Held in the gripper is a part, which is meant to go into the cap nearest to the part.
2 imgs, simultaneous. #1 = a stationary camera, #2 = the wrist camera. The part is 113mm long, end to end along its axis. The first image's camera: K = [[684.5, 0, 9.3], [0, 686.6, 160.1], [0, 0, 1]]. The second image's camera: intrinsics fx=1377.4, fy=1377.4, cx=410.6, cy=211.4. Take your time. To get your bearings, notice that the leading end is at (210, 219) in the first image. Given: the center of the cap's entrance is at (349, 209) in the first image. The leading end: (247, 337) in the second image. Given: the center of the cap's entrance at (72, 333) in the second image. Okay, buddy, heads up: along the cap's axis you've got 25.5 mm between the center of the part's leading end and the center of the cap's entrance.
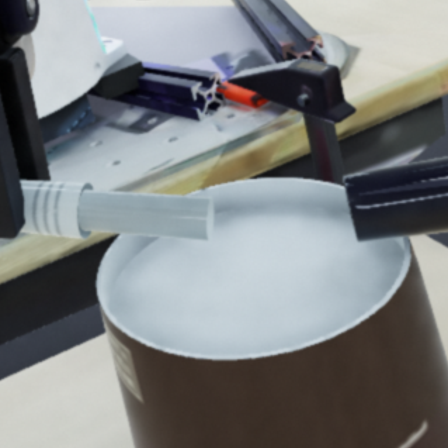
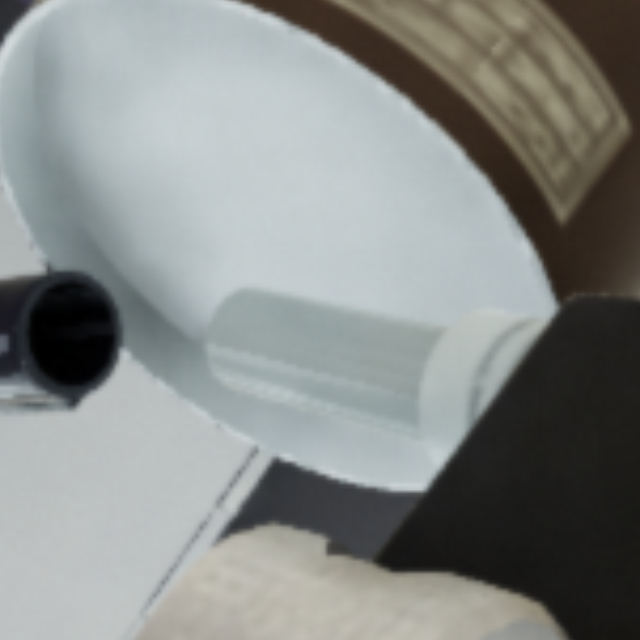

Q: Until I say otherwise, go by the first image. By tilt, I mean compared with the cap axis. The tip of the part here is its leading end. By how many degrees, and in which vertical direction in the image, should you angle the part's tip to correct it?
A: 13° up

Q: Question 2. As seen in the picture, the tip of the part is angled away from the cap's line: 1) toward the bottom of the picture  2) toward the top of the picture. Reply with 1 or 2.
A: 1

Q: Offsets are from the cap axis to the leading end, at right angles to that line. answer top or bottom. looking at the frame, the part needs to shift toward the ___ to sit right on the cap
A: bottom

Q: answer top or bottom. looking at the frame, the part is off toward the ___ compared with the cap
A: top
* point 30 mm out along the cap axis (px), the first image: (190, 233)
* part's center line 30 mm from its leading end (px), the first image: (71, 208)
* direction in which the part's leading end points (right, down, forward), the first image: [0.90, 0.04, -0.43]
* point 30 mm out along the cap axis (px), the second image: (288, 308)
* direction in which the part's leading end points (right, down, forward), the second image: [-0.71, -0.09, 0.70]
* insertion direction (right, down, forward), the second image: [-0.76, 0.13, 0.63]
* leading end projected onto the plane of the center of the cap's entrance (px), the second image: (68, 355)
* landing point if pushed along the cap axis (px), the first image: (347, 197)

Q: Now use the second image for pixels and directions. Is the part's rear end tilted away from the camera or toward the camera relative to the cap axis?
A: toward
